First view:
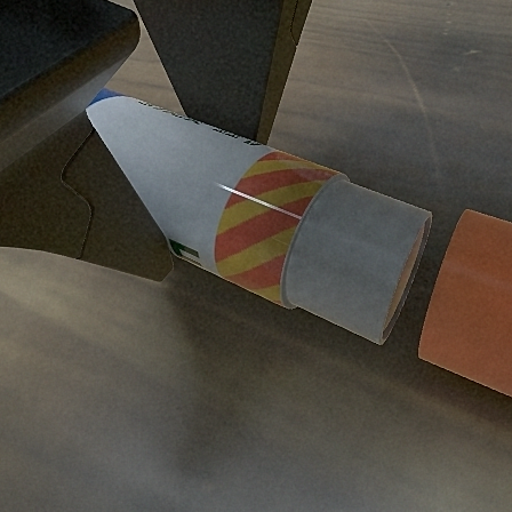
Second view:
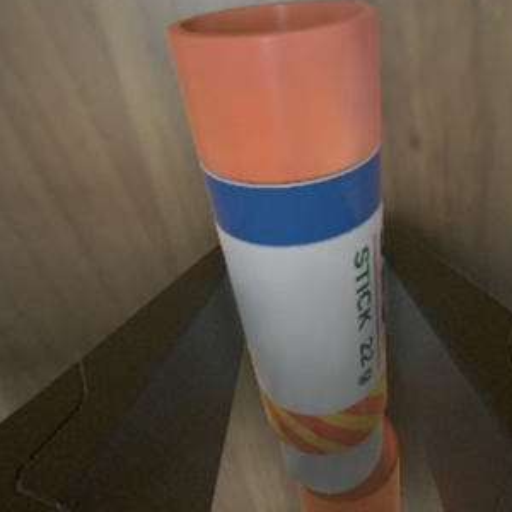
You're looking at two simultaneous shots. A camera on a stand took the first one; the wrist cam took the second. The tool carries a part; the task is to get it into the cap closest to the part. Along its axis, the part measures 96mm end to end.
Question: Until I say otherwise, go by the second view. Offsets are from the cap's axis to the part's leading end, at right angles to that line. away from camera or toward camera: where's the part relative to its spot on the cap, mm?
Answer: toward camera, 1.8 mm
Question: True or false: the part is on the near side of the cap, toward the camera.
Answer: True
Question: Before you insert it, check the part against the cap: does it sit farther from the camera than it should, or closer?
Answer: Closer
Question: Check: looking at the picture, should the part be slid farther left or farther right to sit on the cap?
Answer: Farther right
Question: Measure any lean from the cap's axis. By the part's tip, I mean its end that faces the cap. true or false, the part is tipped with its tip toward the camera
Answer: false
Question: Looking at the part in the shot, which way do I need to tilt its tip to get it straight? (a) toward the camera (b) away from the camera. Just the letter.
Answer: a
